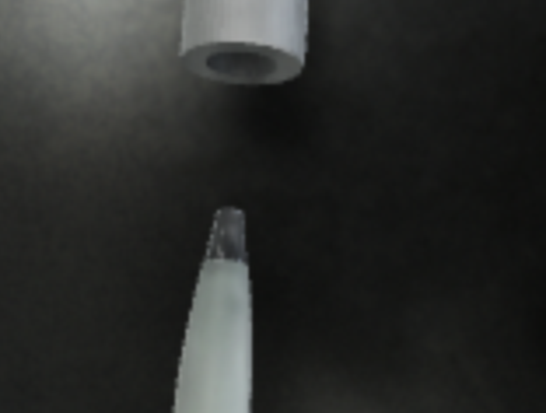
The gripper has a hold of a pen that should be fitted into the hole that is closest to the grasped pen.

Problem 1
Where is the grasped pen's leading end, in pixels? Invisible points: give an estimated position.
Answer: (230, 211)

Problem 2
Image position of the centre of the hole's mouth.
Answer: (241, 64)

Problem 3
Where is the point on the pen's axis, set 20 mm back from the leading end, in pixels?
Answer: (218, 342)

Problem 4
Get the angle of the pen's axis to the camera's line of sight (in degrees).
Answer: 74°

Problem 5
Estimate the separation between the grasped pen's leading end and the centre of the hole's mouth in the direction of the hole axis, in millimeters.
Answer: 21.1 mm

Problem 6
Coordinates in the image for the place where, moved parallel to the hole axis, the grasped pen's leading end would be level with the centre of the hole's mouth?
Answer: (240, 77)

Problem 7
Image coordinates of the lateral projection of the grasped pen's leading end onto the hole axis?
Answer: (231, 204)

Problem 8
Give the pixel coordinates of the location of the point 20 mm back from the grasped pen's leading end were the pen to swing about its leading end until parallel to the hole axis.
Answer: (220, 343)

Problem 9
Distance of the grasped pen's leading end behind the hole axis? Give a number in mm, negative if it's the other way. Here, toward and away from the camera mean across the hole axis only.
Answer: 5.7

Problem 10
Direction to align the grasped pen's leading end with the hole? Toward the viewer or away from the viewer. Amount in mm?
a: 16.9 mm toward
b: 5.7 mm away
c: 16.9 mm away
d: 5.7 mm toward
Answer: d
